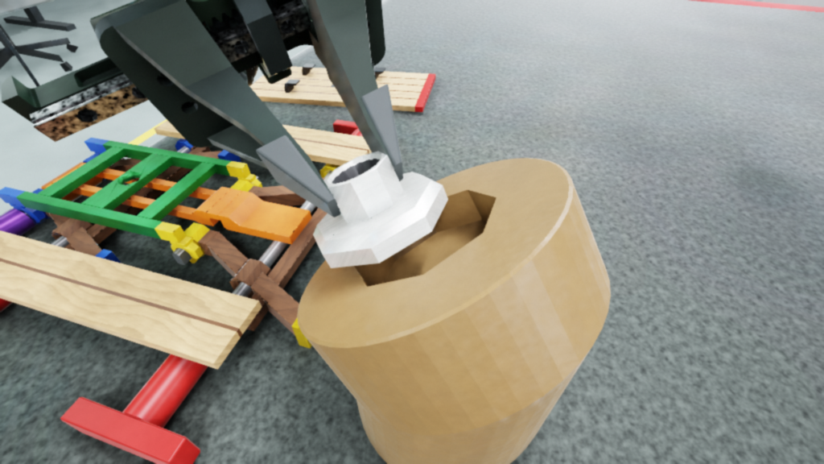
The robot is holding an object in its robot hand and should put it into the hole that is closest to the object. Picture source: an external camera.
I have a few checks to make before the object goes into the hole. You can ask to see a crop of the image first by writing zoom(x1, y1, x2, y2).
zoom(250, 70, 570, 390)
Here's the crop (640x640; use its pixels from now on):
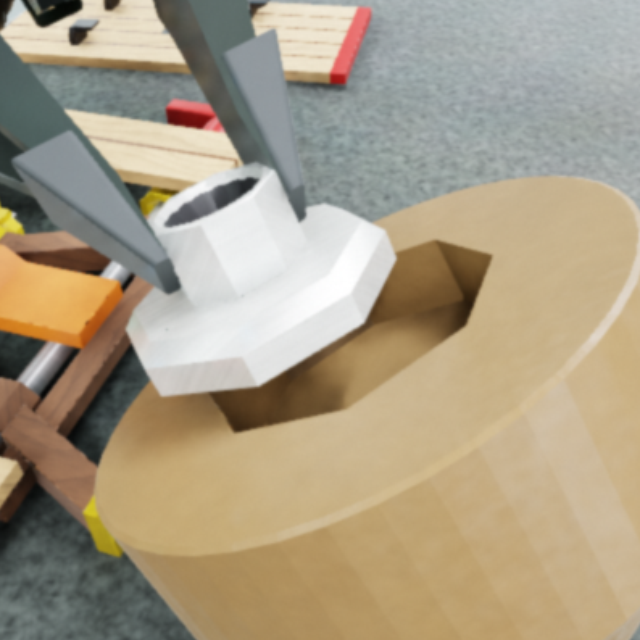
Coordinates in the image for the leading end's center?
(265, 309)
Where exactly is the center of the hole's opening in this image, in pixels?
(344, 326)
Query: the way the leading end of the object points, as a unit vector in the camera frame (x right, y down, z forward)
[0.38, 0.80, 0.46]
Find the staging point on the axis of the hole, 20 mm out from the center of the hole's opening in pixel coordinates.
(286, 227)
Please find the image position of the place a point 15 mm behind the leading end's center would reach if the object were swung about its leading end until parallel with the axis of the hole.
(221, 238)
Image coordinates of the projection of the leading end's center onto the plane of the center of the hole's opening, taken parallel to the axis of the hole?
(284, 339)
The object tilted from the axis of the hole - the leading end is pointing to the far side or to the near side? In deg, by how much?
7° to the far side
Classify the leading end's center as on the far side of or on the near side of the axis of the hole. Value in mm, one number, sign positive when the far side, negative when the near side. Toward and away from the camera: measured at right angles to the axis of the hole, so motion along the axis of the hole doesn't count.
9.5
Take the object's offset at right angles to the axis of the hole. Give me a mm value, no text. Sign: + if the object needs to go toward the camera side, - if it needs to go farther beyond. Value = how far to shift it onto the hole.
9.5
